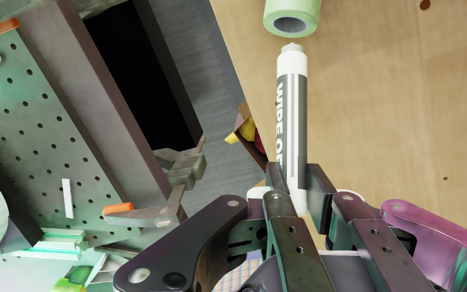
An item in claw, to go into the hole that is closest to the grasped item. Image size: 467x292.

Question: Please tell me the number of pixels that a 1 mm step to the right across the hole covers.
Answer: 1.6
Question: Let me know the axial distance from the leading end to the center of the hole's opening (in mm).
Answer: 13.8
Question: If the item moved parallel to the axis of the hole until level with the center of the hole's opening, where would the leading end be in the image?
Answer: [295, 21]
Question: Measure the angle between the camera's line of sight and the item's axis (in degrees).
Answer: 60.7
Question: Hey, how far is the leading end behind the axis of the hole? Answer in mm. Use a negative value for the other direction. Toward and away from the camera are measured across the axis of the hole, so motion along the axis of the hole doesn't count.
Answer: -5.4
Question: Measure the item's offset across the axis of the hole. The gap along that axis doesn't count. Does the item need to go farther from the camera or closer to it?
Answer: Farther from the camera, by 5.4 mm.
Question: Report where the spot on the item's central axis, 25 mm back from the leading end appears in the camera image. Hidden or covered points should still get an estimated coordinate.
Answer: [291, 81]
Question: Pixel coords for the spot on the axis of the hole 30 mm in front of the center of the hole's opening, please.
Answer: [282, 70]
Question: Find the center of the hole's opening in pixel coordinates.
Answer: [289, 25]
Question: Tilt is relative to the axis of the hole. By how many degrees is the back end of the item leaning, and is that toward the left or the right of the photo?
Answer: 7.4°, toward the right.
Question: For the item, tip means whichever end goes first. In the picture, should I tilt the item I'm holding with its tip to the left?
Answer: No
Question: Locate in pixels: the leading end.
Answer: [292, 42]
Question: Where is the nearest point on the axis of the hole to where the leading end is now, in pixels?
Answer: [286, 46]
